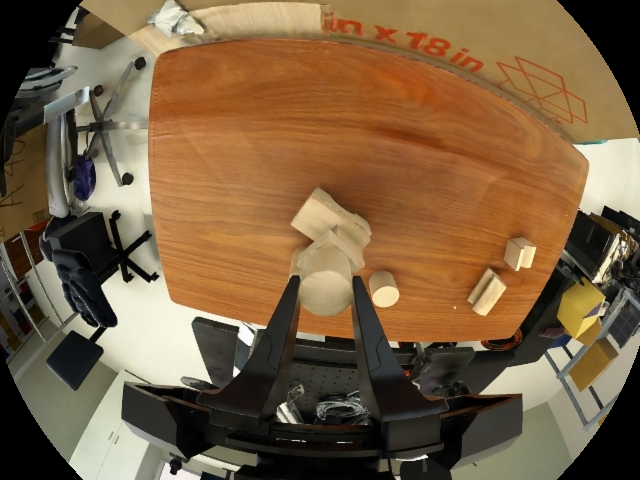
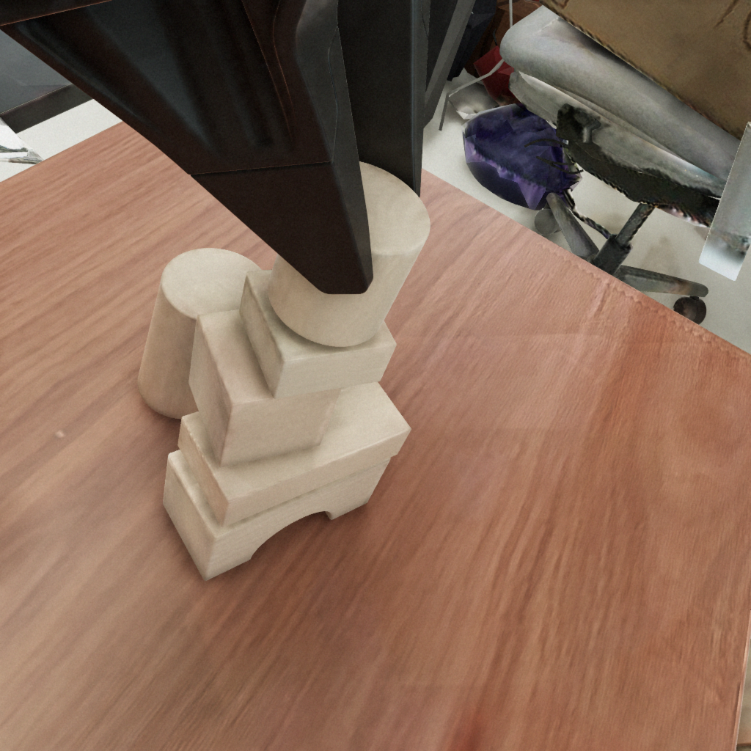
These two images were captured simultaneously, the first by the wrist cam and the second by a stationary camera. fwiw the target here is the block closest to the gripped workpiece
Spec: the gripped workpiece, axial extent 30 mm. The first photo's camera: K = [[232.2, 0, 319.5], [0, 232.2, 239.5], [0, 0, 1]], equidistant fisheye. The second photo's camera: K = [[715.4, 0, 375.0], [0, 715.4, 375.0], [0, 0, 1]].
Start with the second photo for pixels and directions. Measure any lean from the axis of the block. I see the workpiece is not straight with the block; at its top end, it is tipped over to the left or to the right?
It is tipped to the right.
